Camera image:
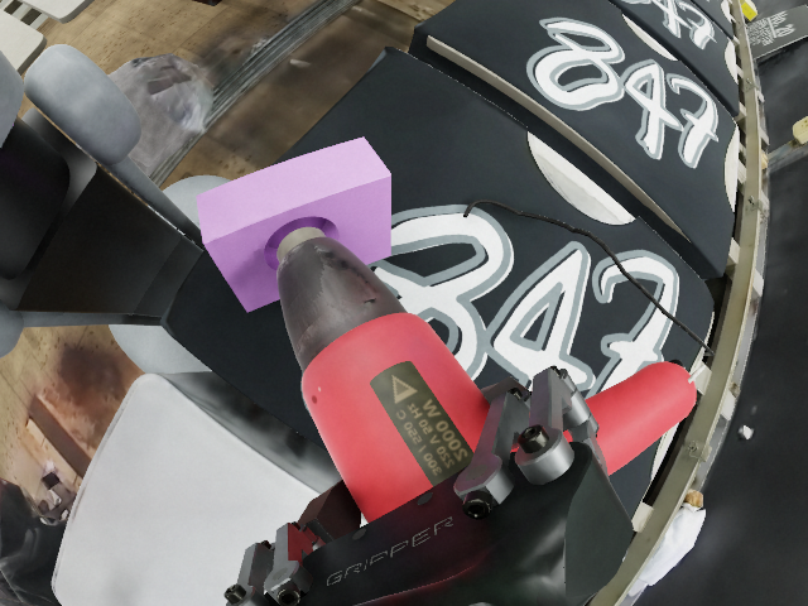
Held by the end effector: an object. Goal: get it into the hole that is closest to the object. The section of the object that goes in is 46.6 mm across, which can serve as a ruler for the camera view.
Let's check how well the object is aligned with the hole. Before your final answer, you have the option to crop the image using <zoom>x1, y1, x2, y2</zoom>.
<zoom>170, 100, 610, 540</zoom>
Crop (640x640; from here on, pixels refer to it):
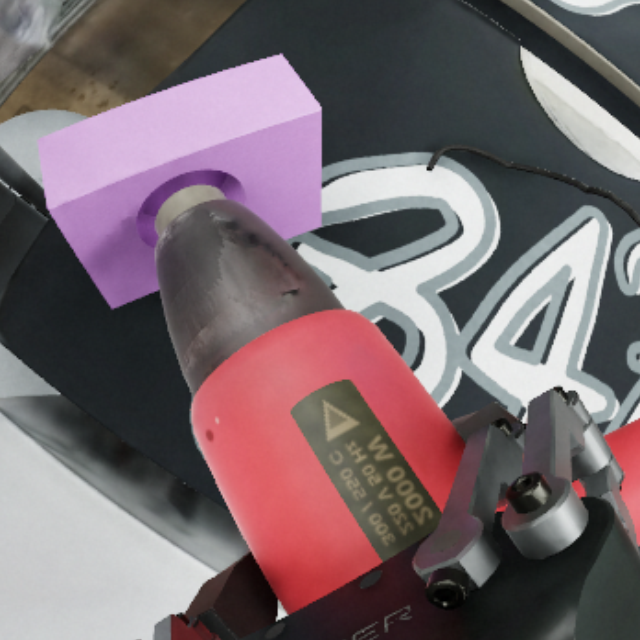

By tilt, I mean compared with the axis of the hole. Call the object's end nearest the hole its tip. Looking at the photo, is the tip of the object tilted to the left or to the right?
To the left.

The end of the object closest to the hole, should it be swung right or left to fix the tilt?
It should be swung right.

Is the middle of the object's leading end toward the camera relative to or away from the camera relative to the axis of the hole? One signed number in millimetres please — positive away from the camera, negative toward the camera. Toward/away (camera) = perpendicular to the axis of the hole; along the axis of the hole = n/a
-17.3

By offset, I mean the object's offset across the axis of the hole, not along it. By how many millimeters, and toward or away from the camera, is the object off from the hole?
17.3 mm toward the camera.

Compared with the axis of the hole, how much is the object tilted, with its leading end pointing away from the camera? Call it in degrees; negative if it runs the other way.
+1

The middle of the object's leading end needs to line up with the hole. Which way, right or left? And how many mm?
right, 0.7 mm

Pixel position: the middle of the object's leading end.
[190, 213]

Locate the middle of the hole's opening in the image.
[191, 213]

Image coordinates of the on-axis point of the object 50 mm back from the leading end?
[240, 303]

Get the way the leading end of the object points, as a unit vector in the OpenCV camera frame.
[-0.52, -0.74, 0.43]

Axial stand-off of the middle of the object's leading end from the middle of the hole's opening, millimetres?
14.5 mm

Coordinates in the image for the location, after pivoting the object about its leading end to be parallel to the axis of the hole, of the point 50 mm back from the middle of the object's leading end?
[231, 310]

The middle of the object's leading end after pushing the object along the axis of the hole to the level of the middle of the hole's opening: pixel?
[180, 190]
